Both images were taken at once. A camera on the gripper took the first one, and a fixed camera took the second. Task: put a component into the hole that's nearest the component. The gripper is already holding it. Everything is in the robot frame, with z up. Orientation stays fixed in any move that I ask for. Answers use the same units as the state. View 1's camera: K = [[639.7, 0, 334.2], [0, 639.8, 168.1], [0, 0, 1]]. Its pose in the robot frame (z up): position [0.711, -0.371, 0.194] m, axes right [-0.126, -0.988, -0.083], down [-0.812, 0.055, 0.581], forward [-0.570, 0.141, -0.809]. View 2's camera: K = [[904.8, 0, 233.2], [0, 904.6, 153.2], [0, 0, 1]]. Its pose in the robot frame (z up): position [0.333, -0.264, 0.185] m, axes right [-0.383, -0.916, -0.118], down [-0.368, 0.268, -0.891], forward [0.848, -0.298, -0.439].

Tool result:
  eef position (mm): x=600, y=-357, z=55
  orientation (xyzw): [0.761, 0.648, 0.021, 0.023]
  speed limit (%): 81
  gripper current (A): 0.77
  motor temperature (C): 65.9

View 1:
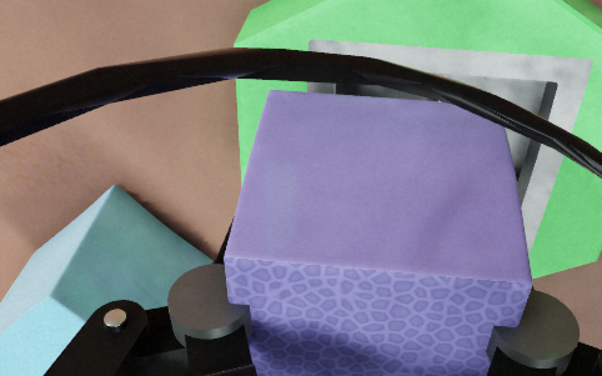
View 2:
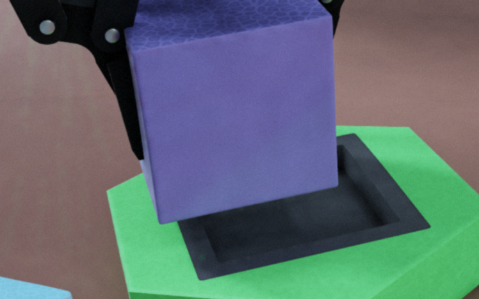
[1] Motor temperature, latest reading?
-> 65.9 C
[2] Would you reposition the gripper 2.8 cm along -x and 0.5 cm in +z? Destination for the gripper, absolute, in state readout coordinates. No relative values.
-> x=572, y=-357, z=60
